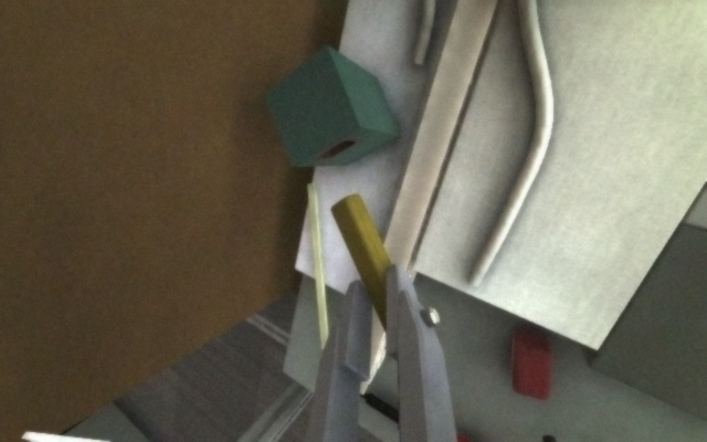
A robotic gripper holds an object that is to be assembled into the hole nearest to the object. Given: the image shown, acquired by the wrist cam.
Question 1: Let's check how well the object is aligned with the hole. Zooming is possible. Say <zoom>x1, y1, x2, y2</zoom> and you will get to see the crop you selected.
<zoom>230, 90, 440, 300</zoom>
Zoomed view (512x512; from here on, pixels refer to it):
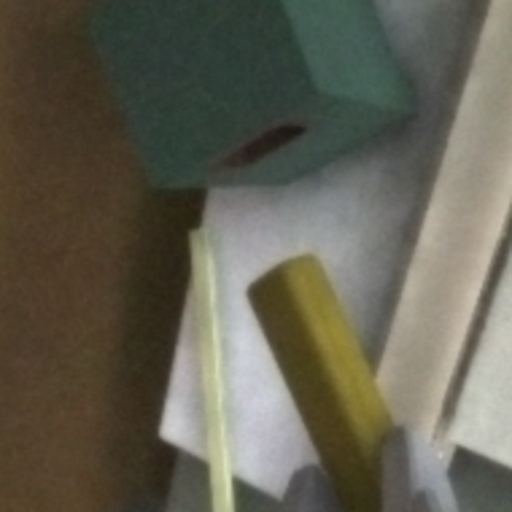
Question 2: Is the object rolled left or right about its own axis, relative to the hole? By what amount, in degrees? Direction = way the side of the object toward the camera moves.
20° left
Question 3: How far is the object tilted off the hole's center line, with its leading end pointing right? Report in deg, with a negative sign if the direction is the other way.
-2
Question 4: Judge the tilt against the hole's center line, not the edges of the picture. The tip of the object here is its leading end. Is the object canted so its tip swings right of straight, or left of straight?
Left
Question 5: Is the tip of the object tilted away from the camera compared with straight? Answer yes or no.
yes
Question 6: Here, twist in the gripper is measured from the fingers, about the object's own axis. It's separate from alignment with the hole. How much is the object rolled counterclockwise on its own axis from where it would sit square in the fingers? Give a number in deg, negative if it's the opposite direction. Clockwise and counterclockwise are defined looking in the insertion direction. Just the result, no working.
+23
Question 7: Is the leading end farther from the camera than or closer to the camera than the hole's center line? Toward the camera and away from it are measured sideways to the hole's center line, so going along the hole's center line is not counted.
closer
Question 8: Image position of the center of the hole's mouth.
x=261, y=147
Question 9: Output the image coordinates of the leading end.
x=278, y=268
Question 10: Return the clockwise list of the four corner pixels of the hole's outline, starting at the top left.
x=208, y=167, x=282, y=123, x=312, y=127, x=242, y=167
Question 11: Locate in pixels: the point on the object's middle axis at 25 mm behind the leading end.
x=321, y=365
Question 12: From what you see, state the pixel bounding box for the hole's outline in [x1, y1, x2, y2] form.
[208, 123, 312, 167]
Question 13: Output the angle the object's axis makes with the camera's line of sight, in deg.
81
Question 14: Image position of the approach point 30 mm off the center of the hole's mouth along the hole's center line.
x=306, y=258
